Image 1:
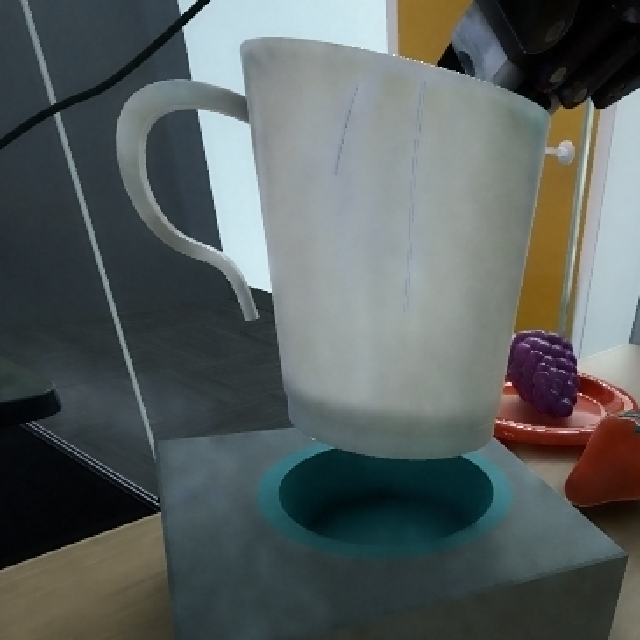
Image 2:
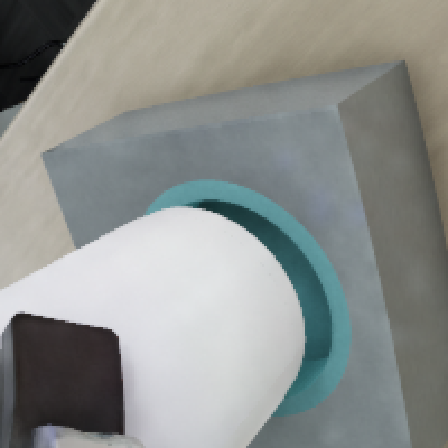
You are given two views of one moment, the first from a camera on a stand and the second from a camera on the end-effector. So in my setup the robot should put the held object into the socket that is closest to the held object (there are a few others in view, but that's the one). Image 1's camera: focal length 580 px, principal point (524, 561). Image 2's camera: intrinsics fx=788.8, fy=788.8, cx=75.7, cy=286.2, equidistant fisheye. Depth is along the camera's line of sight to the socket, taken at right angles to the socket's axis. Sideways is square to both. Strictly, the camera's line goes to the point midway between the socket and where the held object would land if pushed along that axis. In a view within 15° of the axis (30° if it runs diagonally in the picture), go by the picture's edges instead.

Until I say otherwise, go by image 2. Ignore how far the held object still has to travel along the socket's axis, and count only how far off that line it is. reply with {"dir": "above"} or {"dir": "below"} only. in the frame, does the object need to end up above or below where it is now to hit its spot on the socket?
{"dir": "below"}
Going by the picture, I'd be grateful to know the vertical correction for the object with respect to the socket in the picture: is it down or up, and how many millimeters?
Down, 3.8 mm
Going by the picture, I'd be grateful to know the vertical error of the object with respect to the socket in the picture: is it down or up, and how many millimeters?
Up, 3.8 mm
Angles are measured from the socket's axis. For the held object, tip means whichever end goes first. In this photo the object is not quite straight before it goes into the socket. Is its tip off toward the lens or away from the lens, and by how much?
Away from the lens, 5°
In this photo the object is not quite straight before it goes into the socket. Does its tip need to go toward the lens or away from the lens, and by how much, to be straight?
Toward the lens, 5°
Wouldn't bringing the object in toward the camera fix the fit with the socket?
No
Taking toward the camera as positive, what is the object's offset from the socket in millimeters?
8.0 mm
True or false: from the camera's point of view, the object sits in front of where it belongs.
True
